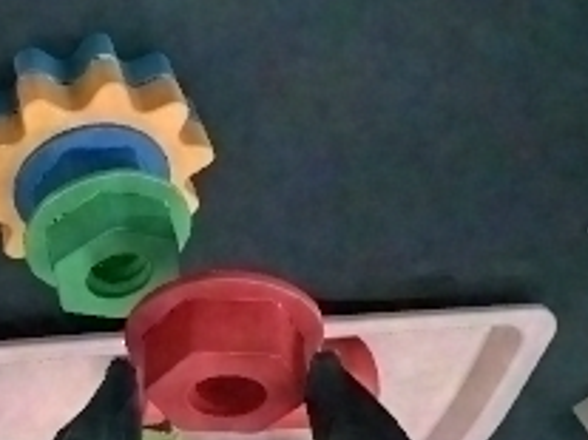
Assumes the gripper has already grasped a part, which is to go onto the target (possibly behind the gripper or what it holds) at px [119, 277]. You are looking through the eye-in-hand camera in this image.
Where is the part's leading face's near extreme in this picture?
(209, 269)
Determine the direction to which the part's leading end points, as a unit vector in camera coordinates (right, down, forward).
[0.00, -0.66, 0.75]
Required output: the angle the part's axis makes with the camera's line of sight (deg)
56
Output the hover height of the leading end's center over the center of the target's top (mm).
19.8
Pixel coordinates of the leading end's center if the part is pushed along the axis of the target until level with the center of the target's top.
(193, 246)
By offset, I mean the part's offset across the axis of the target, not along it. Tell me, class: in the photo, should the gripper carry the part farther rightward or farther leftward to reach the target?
It should carry it farther leftward.
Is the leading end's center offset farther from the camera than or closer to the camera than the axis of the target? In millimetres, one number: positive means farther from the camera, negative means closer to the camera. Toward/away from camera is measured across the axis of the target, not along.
-2.2
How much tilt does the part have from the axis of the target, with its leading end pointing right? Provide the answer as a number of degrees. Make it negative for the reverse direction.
+14
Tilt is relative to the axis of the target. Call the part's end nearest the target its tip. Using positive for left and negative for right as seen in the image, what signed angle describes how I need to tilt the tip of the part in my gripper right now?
14°
